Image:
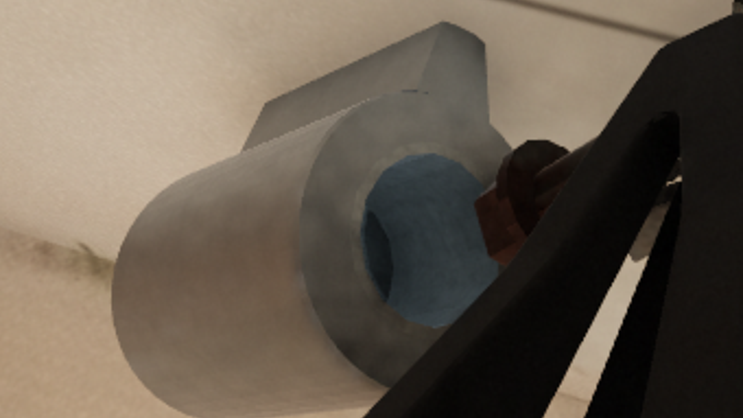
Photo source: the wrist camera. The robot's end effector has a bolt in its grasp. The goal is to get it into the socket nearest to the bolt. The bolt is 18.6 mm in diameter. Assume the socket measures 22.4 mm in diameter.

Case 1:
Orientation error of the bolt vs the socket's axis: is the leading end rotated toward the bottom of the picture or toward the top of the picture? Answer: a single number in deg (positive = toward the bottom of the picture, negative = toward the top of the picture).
12
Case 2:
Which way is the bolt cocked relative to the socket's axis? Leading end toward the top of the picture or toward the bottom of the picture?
down
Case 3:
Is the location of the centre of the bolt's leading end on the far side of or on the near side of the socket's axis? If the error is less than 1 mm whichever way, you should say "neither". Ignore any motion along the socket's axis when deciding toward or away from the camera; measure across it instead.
far side
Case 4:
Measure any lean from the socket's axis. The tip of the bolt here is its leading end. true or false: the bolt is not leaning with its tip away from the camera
true
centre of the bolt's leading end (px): (515, 228)
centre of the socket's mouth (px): (434, 237)
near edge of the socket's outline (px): (362, 256)
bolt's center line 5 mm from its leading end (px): (539, 214)
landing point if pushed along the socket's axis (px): (503, 231)
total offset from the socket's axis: 12 mm
